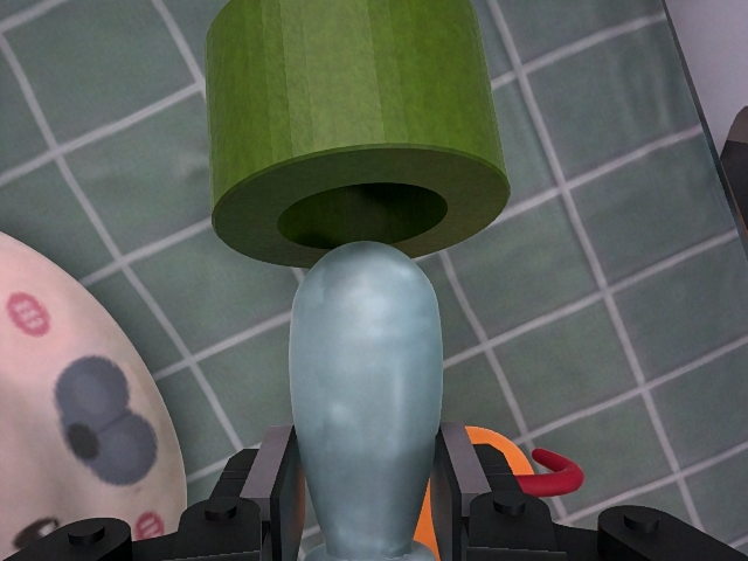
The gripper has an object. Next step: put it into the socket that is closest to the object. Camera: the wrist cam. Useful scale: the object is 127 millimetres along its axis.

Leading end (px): (364, 241)
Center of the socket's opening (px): (362, 219)
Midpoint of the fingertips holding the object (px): (366, 479)
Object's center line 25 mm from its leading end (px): (366, 361)
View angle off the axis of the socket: 67 degrees
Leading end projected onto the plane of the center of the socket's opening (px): (362, 223)
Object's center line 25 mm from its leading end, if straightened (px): (378, 357)
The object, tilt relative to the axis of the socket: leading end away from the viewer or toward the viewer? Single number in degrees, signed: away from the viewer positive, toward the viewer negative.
-12
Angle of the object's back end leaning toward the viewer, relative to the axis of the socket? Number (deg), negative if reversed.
-12
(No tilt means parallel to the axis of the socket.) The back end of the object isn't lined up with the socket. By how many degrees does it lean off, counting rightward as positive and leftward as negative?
-6°
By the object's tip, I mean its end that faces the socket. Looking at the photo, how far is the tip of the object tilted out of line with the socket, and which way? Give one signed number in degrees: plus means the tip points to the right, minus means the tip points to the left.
6°
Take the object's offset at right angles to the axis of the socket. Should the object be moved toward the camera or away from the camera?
toward the camera
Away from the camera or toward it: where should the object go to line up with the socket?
Toward it
